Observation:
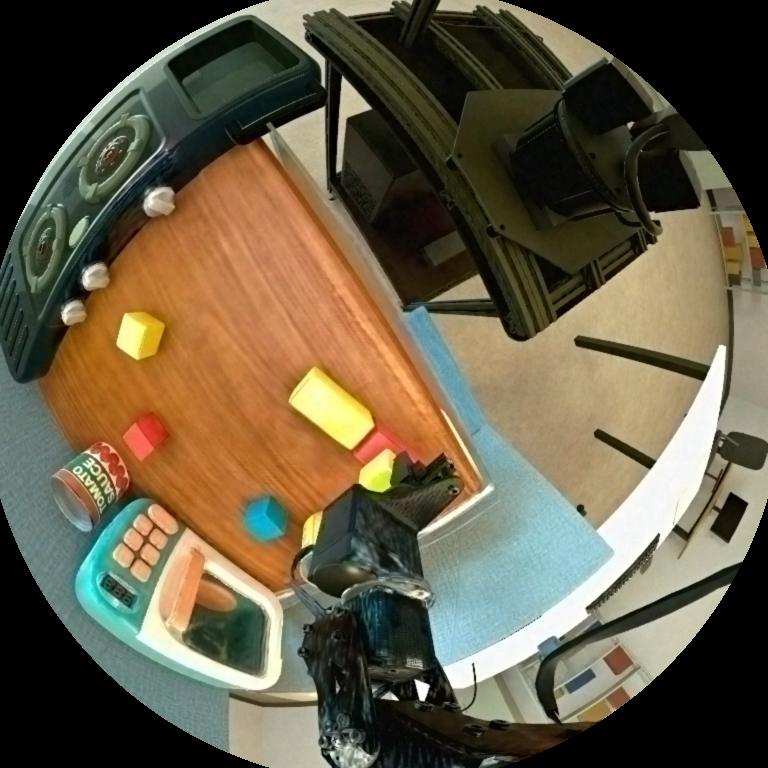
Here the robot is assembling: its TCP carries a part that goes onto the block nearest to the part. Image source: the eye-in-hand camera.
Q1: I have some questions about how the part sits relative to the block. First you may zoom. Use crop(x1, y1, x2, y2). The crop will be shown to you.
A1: crop(290, 390, 470, 570)
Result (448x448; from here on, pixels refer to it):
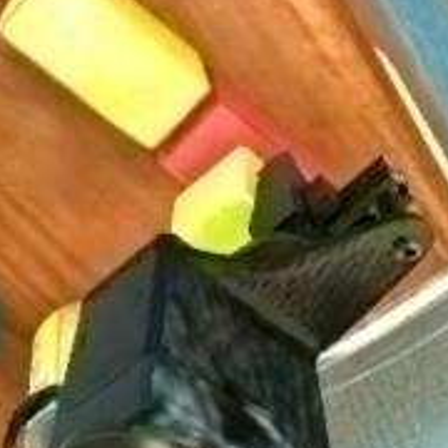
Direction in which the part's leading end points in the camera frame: [0.01, -0.22, 0.97]
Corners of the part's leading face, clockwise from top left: (172, 199), (242, 141), (307, 201), (237, 255)
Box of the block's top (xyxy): [155, 98, 352, 257]

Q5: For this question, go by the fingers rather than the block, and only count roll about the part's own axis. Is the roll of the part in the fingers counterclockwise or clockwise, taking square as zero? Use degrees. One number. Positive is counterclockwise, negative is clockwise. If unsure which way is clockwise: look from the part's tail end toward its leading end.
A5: -1
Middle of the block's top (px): (258, 184)

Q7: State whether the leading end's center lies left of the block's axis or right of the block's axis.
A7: Left

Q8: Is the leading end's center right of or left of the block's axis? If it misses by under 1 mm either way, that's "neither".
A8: Left
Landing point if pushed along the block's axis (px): (235, 186)

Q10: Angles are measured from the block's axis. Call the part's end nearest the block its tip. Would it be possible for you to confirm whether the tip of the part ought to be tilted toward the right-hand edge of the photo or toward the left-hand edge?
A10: It ought to be tilted toward the left-hand edge.

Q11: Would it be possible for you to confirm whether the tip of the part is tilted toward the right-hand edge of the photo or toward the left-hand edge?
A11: It is tilted toward the right-hand edge.
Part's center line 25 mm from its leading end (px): (240, 246)
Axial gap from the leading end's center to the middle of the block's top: 0.0085 m

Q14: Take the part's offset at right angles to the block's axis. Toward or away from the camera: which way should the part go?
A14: Away from the camera

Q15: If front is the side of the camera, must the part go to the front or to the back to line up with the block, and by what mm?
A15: To the back, 2.3 mm.

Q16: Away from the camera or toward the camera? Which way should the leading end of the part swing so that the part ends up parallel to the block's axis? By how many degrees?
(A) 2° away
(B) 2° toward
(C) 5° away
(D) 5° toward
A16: D

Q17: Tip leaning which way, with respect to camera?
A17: Away from the camera.
